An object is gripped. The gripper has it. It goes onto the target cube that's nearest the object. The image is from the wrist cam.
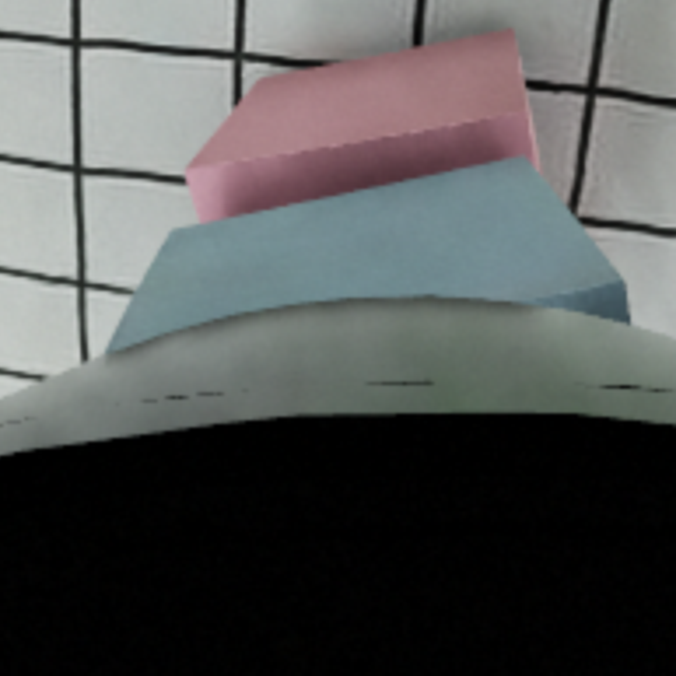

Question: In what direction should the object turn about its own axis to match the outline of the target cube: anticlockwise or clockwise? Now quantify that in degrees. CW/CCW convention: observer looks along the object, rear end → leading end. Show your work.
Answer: Across its leading end, its midline runs from [213, 389] to [552, 320]
Matched to the target cube, that would run from [214, 390] to [552, 319]
So it's rolled about 0°
=> 0 deg
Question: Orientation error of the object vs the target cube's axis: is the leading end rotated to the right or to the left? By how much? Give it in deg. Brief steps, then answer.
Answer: Leading end at [382, 357]
10 mm back along its center line: [384, 379]
If it were straight, that would be at [377, 384]
The difference has a component of 5.9 px to the right
At about 5.18 px/mm, that's 5.9 / 5.18 = 1.1 mm
Its rear end leans asin(1.1 / 10) = 6° that way, so its leading end points to the left
=> Left, 6 deg
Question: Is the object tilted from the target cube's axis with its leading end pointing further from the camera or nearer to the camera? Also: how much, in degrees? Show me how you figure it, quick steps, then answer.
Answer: If it were straight, the object would be seen about 33° from end-on
It's seen about 25° from end-on
Its rear end leans 33 - 25 = 8° nearer to the camera, so its leading end points further from the camera
=> Further, 8 deg
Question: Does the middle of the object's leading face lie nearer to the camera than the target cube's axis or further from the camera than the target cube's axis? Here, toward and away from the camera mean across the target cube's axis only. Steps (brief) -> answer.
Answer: Leading end at [382, 357], target cube at [386, 296]
Gap along the axis ≈ 12.8 mm
Pushed straight on, it lands at [388, 326]
Its miss has a component of 29.2 px further from the camera
Scale that way ≈ 4.07 px/mm
Offset = 29.2 / 4.07 = 7.2 mm
=> Further
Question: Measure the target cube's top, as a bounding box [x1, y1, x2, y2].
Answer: [180, 109, 577, 445]
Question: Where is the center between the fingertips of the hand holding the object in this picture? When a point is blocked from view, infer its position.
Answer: [393, 457]
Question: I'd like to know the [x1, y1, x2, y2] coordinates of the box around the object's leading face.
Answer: [168, 153, 573, 529]
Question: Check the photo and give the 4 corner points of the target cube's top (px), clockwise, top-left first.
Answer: [180, 170], [528, 109], [577, 407], [267, 445]
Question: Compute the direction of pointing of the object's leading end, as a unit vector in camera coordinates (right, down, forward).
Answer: [-0.01, -0.18, 0.98]
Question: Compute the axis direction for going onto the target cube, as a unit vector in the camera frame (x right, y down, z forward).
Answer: [0.13, -0.31, 0.94]
